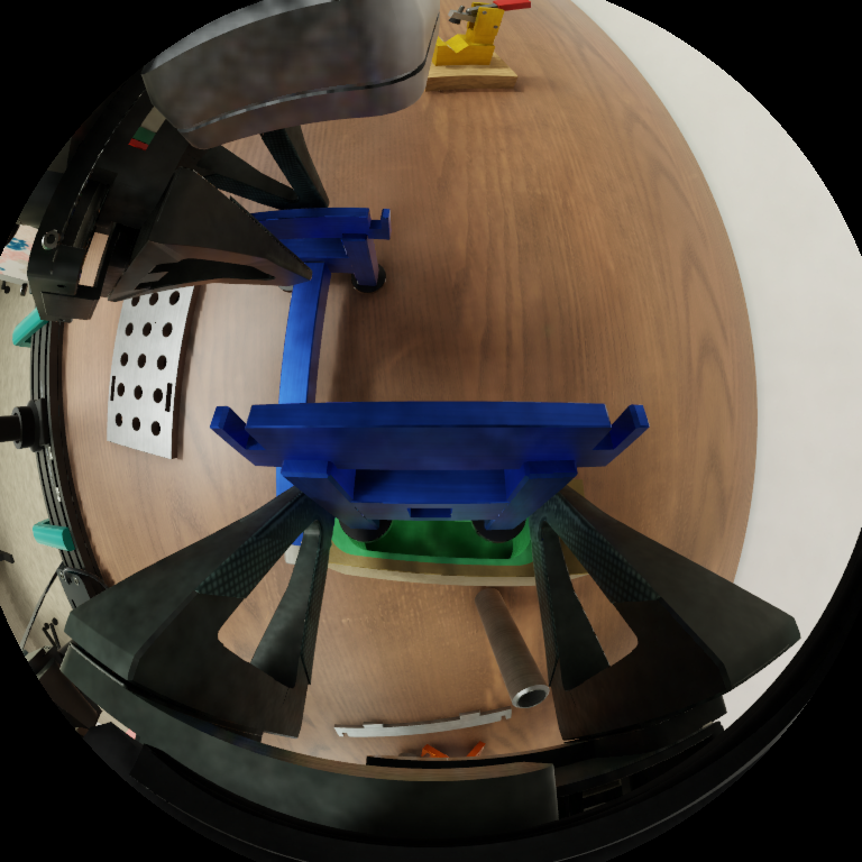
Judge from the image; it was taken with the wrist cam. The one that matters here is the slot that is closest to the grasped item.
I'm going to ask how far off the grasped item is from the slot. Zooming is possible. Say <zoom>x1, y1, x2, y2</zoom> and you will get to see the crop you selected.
<zoom>200, 270, 590, 660</zoom>
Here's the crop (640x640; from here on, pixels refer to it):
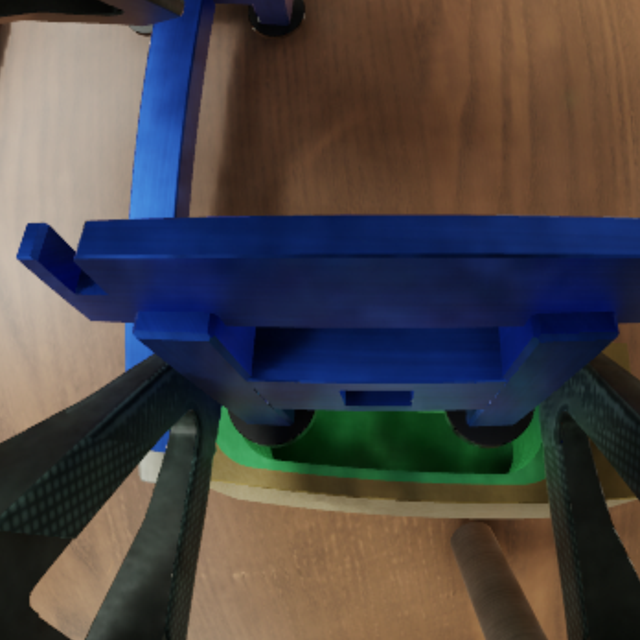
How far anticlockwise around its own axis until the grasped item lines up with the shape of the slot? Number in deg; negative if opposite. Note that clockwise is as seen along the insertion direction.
-4
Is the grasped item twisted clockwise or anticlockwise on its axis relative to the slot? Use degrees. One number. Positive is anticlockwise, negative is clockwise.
4
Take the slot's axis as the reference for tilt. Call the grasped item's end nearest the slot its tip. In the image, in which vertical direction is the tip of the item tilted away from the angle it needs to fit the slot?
Up
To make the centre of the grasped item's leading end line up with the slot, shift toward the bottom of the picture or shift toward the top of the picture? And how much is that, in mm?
down, 2.7 mm
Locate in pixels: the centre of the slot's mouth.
(390, 420)
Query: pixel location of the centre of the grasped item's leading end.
(380, 405)
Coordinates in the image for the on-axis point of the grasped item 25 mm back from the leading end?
(378, 379)
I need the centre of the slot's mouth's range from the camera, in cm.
13.0 cm
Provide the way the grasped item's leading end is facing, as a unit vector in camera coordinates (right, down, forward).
[0.02, 0.46, 0.89]
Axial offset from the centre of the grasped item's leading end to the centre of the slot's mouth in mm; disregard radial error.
Hard to tell from nearly end-on: about 0 to 9 mm. A side view would help.
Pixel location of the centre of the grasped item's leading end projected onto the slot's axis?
(389, 416)
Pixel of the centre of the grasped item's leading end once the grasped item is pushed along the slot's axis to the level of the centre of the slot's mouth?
(380, 409)
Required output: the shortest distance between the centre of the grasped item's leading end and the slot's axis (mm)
3.5 mm
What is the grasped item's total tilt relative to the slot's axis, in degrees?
4°
